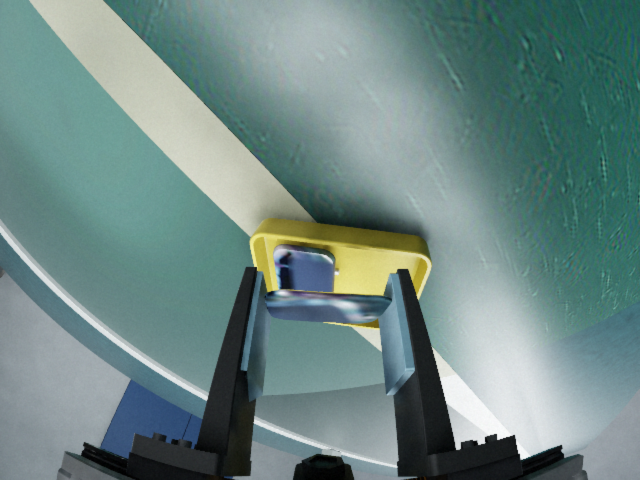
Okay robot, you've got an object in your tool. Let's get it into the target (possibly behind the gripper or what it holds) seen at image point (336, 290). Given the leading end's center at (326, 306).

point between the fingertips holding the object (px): (326, 294)
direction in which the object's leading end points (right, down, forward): [0.03, -0.87, 0.49]
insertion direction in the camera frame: [0.18, -0.64, 0.74]
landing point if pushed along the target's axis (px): (338, 246)
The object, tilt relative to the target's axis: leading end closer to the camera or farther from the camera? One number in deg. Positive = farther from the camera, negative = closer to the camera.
-19
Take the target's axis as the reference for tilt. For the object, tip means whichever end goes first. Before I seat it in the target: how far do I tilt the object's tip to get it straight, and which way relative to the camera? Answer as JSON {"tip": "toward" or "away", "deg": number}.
{"tip": "away", "deg": 19}
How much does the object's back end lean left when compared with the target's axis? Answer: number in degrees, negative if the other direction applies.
-10
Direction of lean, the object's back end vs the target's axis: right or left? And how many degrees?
right, 10°
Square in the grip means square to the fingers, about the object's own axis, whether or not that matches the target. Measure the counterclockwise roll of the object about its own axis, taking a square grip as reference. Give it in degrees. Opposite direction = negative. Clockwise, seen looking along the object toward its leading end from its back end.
-6
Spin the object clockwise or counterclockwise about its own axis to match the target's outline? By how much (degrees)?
counterclockwise, 7°
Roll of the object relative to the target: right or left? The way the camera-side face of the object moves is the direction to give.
right
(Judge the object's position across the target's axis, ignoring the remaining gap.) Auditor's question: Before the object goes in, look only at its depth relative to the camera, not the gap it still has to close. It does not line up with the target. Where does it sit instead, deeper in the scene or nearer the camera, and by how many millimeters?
Nearer the camera, 32.5 mm
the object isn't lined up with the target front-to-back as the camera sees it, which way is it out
forward, toward the camera
